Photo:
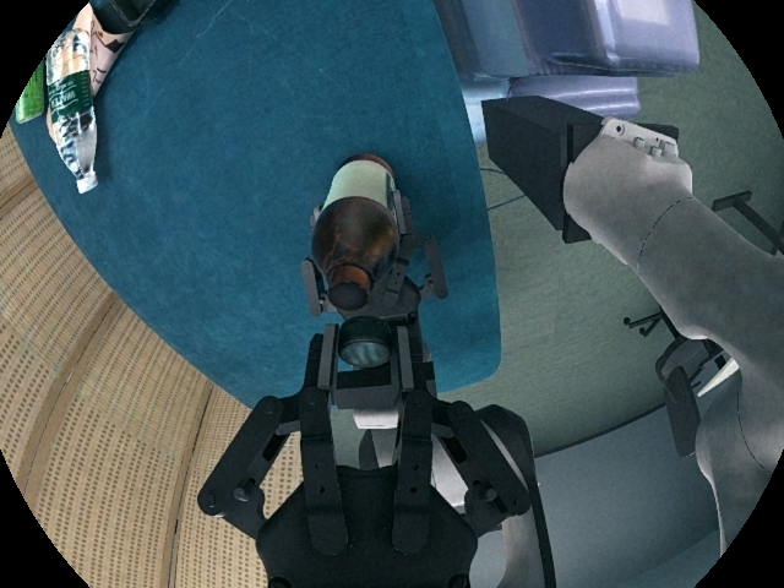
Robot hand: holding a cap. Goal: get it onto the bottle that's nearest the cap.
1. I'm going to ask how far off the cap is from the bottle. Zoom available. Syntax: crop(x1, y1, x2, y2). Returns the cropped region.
crop(290, 230, 430, 370)
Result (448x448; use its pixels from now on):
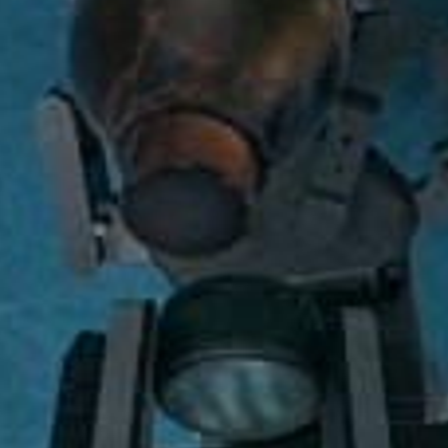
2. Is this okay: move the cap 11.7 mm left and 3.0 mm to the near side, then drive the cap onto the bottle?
Yes. It's already straight, so go ahead.
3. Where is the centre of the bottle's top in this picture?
(184, 213)
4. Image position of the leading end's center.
(240, 325)
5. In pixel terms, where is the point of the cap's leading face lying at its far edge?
(234, 371)
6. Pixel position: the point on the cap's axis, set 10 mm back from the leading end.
(239, 373)
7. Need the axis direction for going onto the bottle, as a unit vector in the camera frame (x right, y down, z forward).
[-0.02, -0.69, 0.73]
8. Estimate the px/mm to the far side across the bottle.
3.8
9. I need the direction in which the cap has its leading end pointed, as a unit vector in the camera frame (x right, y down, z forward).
[-0.04, -0.71, 0.70]
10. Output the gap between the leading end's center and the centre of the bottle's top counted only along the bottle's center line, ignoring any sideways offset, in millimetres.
23.5 mm
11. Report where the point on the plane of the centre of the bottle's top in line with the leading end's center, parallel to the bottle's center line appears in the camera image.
(245, 229)
